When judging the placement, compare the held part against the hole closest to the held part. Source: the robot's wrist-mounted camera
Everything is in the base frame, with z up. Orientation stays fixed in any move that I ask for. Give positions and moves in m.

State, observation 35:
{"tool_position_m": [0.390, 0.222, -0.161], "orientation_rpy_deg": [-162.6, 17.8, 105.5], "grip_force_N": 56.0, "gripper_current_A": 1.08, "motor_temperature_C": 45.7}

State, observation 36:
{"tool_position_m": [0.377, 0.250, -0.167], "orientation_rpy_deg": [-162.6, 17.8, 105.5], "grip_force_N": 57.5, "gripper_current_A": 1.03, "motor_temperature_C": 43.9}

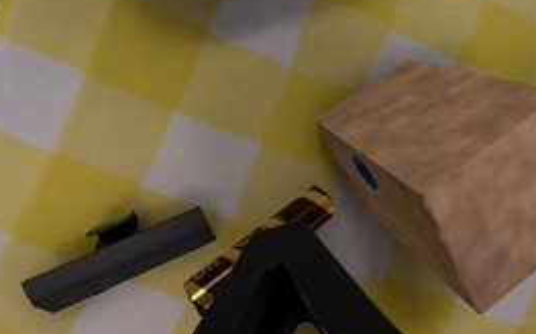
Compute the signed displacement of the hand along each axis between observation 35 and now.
[-0.013, 0.028, -0.006]

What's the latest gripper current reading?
1.03 A

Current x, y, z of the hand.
[0.377, 0.250, -0.167]
